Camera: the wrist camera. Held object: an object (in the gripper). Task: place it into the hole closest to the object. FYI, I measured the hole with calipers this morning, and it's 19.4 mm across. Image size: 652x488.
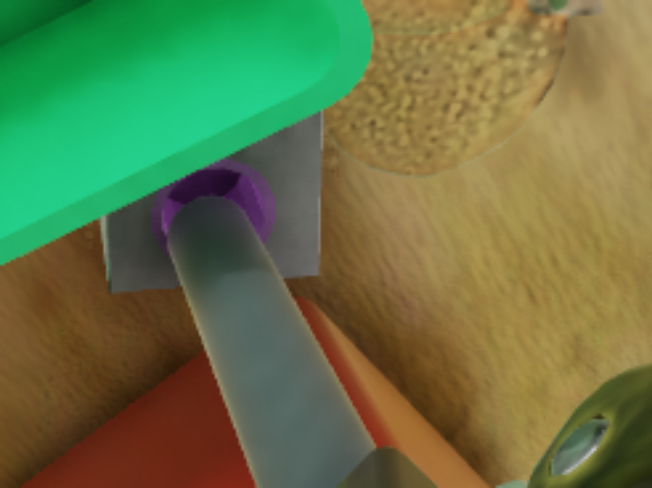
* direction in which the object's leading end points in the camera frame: [-0.15, -0.28, 0.95]
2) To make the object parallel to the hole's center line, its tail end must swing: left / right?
left
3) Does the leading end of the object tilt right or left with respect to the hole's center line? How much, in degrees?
left, 4°
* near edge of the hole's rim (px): (200, 170)
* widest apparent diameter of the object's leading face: 85 px
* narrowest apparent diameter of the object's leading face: 76 px
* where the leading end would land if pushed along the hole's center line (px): (206, 227)
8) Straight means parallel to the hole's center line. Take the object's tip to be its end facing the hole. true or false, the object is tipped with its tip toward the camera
false
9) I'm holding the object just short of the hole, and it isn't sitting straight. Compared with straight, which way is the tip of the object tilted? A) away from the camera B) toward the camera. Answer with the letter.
A
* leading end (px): (207, 232)
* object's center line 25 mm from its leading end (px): (234, 291)
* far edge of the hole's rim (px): (226, 258)
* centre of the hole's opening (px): (213, 215)
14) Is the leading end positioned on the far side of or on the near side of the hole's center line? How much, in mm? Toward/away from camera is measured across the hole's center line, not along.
far side, 2.1 mm
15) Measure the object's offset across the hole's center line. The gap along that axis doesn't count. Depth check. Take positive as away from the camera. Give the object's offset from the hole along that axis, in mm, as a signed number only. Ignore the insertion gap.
+2.1
